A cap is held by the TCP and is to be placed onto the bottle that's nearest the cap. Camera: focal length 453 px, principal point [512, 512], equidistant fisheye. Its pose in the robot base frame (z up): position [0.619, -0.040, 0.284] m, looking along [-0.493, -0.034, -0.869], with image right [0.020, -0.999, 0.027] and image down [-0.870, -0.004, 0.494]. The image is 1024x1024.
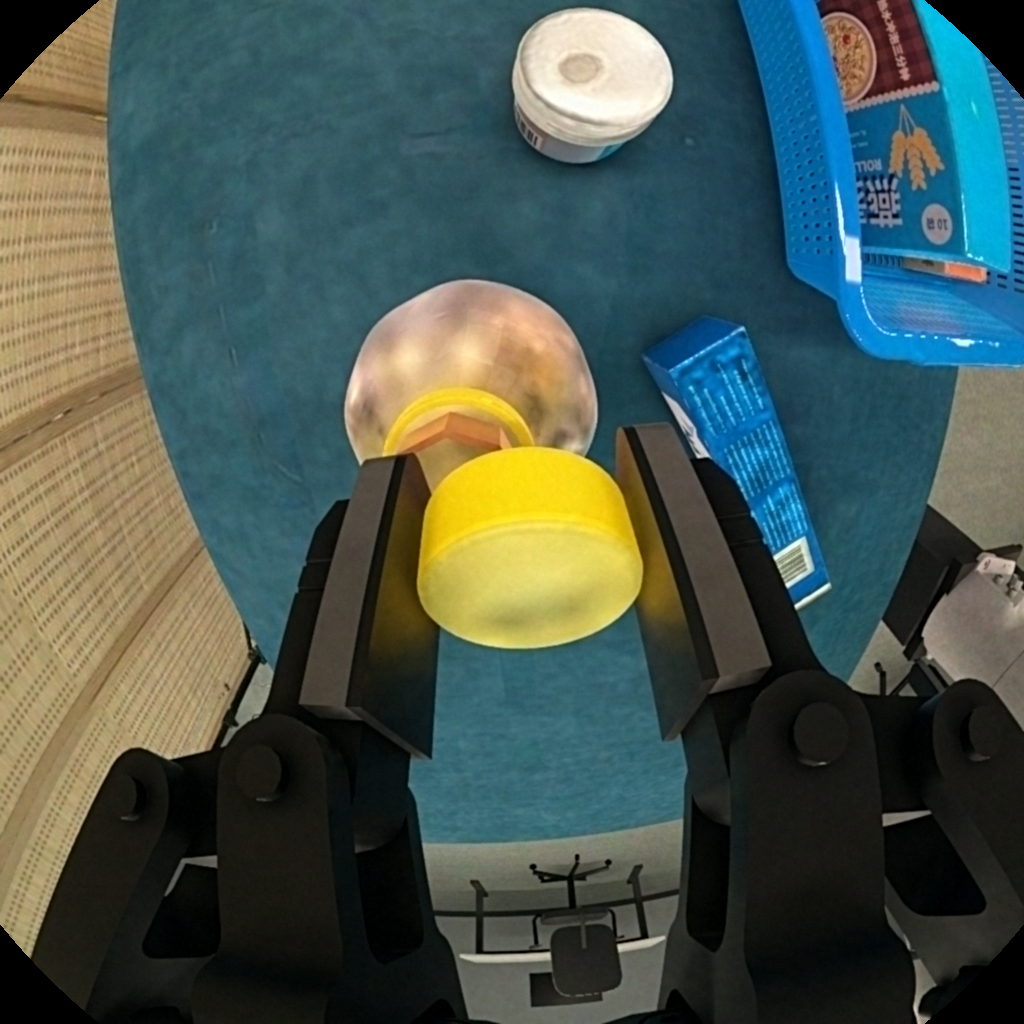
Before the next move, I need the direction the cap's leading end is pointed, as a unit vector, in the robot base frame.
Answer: [0.29, 0.03, -0.96]
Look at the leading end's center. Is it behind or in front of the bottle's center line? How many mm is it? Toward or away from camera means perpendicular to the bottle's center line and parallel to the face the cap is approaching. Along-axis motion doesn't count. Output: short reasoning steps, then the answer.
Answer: Leading end at [525, 521], bottle at [453, 497]
Gap along the axis ≈ 10.6 mm
Pushed straight on, it lands at [521, 489]
Its miss has a component of 11.1 px toward the viewer
Scale that way ≈ 5.31 px/mm
Offset = 11.1 / 5.31 = 2.1 mm
=> 2.1 mm in front
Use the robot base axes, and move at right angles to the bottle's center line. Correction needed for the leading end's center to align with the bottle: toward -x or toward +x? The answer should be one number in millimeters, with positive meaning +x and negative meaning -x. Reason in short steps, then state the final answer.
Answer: Move to the right ≈ -11.4 mm, along [-0.04, -1.00, 0.00]
Move away from the viewer ≈ 2.1 mm, along [-1.00, 0.04, 0.00]
x: -11.4 × -0.04 + 2.1 × -1.0 = -1.6 mm
=> -1.6
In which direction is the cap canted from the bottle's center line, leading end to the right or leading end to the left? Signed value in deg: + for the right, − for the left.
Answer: -2
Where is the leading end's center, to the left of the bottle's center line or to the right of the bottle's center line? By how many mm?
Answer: 11.4 mm right
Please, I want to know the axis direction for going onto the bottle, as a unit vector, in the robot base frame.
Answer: [0.00, 0.00, -1.00]
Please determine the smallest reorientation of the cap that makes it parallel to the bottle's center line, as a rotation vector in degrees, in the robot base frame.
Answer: [-2, 17, 0]
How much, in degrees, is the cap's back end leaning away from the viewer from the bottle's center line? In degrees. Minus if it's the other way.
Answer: +16
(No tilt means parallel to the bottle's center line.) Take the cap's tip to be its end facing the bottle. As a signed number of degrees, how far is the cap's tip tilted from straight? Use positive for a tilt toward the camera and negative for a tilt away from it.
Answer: +16°
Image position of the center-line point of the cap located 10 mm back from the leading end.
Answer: [530, 577]
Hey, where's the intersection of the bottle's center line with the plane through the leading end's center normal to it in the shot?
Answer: [447, 530]
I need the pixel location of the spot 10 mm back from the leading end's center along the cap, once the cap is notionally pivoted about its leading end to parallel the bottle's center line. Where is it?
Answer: [529, 561]
